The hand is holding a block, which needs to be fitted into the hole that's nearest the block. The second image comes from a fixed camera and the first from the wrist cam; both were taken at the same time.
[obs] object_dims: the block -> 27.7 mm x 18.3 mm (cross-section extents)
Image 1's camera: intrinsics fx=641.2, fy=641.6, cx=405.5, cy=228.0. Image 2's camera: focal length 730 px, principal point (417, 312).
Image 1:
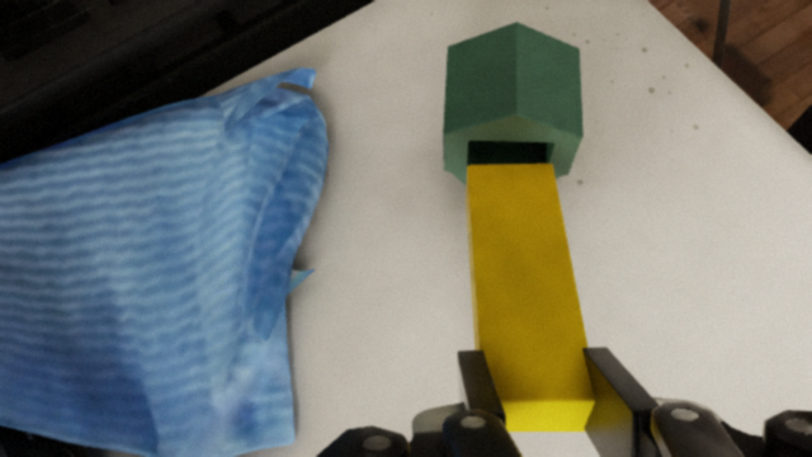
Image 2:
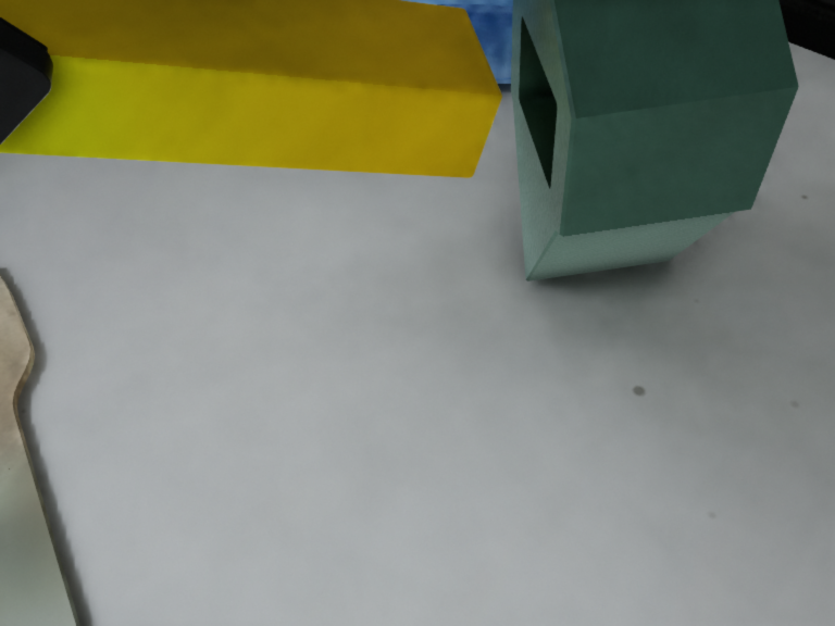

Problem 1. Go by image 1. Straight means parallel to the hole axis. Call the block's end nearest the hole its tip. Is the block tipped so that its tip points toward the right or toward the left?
Its tip points toward the left.

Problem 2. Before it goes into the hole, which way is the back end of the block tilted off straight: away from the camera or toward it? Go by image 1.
The back end is tilted 17° toward the camera.

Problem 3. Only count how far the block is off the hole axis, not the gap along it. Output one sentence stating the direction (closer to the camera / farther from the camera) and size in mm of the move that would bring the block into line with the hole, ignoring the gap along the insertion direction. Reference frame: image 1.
Move it 4 mm farther from the camera.

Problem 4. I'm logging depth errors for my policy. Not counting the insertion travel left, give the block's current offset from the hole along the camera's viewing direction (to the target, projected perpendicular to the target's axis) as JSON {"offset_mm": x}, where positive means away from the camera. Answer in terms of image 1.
{"offset_mm": -4}
